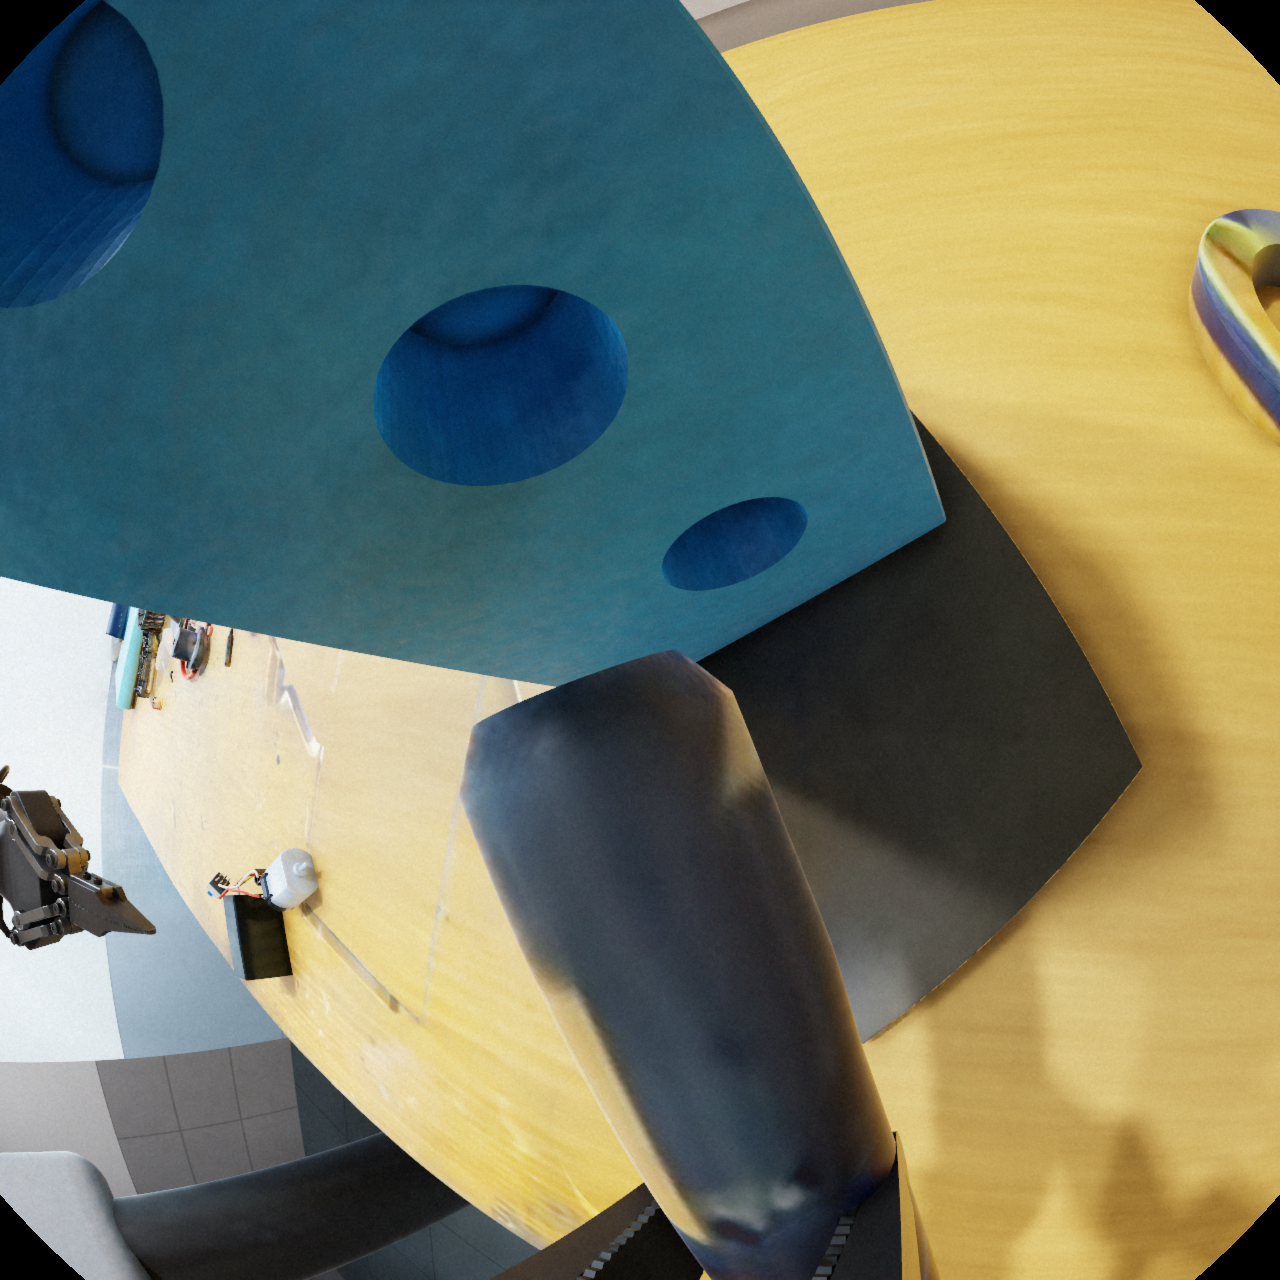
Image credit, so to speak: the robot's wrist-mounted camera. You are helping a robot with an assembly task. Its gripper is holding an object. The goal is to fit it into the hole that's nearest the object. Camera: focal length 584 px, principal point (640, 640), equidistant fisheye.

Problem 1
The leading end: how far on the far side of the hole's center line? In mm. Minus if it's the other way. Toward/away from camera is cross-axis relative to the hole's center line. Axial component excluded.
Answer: +6

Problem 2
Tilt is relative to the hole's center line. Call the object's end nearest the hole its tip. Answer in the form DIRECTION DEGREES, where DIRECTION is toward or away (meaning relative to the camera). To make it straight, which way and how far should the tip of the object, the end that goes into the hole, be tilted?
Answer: away 14.5

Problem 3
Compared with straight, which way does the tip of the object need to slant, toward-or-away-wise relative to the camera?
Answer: Away from the camera

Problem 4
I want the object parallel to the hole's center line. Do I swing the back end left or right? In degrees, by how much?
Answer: Left, 4.9°
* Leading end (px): (576, 691)
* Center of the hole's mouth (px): (504, 398)
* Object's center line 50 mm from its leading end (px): (789, 1193)
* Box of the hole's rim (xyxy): [373, 285, 628, 485]
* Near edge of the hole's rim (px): (480, 288)
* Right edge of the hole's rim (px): (631, 370)
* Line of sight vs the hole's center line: 40.5°
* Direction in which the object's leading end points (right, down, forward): [-0.36, -0.92, 0.14]
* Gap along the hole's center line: 25 mm
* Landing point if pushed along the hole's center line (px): (512, 443)
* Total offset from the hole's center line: 6 mm
